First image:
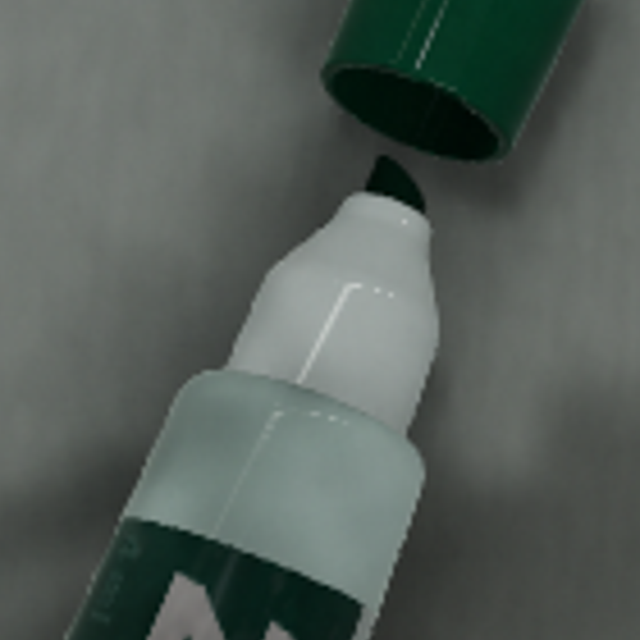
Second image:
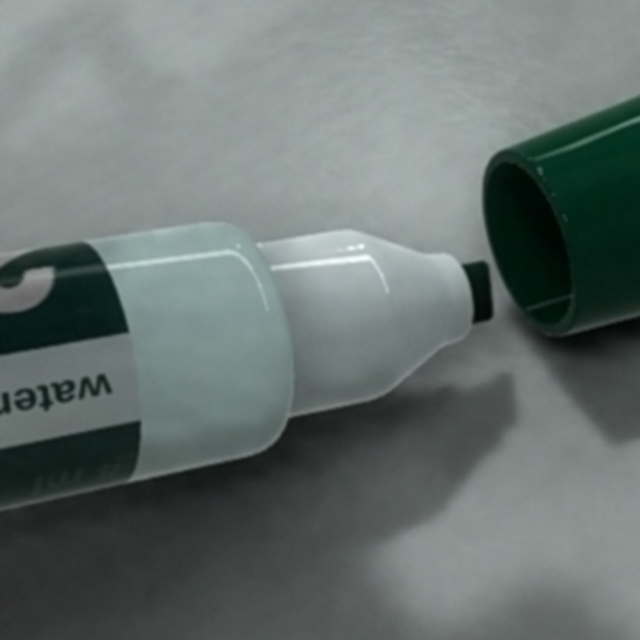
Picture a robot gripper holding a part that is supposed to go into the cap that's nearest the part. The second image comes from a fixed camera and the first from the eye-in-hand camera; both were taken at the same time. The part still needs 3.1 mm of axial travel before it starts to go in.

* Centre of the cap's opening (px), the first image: [413, 115]
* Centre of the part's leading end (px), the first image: [395, 161]
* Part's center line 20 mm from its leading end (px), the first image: [302, 395]
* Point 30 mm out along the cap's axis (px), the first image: [245, 480]
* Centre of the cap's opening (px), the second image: [527, 243]
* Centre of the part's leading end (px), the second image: [498, 286]
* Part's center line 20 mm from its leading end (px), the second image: [266, 329]
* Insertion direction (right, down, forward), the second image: [0.91, -0.28, 0.31]
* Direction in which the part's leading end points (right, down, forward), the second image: [0.90, -0.15, 0.40]
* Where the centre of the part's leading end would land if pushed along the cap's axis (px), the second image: [532, 274]
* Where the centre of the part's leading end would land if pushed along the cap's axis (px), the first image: [410, 127]
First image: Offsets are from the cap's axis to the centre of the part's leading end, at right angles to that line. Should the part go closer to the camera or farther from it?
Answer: Closer
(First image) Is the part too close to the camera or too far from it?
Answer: Too far
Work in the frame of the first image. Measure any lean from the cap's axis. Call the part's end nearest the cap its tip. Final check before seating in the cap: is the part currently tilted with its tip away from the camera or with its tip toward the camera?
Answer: It is tilted with its tip 9° away from the camera.
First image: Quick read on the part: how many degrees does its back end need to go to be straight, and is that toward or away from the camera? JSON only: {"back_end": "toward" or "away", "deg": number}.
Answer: {"back_end": "away", "deg": 9}
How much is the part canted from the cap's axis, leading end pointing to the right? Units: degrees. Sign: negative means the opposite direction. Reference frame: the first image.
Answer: -3
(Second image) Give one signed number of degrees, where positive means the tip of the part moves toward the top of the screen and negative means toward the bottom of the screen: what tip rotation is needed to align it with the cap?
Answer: 7
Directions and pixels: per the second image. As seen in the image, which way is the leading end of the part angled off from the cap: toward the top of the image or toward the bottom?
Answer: bottom
